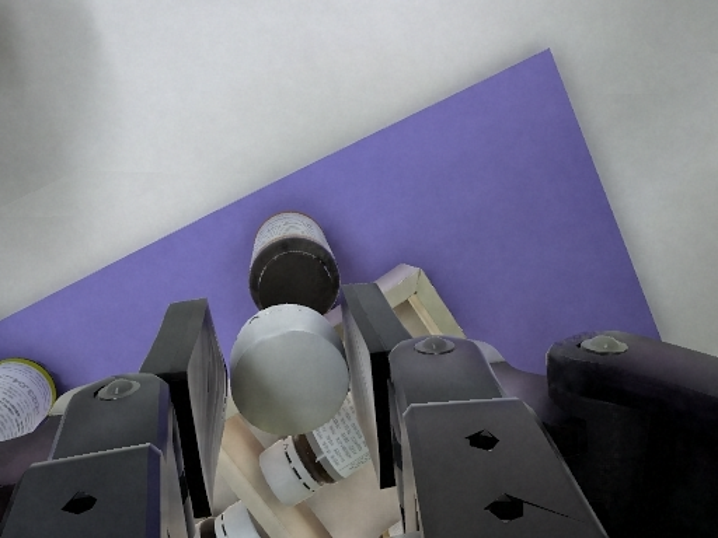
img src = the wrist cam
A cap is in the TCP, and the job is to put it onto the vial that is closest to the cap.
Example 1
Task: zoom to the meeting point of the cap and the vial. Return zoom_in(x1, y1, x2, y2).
zoom_in(140, 180, 420, 460)
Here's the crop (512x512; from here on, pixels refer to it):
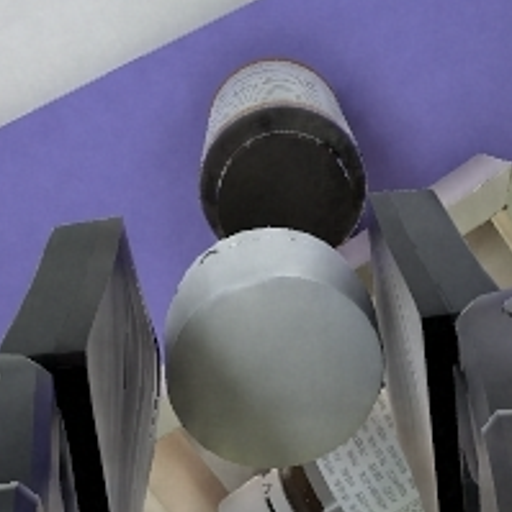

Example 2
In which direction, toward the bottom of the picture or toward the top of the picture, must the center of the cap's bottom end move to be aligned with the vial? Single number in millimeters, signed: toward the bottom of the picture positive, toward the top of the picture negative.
-4.3

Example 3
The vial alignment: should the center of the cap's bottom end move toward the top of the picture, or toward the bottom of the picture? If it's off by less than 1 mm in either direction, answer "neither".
Up

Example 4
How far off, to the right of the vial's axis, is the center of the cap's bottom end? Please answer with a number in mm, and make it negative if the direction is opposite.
-2.7

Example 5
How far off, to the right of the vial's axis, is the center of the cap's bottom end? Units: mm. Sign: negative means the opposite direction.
-2.7

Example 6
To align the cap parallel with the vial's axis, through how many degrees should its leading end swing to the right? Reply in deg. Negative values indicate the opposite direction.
2.2

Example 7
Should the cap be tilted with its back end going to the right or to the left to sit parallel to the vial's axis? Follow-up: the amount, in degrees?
2.2° left

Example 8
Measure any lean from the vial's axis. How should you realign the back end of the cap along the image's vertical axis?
Tilt it up

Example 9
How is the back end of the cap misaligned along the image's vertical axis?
Tilted down

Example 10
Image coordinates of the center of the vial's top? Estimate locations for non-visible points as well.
(285, 204)

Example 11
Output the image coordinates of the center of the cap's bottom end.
(269, 316)

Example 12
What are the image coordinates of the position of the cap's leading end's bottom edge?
(270, 402)

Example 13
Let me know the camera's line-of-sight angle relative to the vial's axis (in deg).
12.9

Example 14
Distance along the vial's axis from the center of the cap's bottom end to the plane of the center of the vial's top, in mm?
Can't tell exactly when looking along the axis: about 26 to 44 mm. A side view would settle it.

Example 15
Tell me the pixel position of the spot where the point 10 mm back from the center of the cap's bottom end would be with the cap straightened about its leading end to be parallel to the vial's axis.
(270, 347)

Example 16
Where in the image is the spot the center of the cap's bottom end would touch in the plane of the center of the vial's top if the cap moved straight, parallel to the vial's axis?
(266, 235)

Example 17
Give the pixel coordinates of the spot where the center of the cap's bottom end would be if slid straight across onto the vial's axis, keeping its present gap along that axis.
(293, 277)
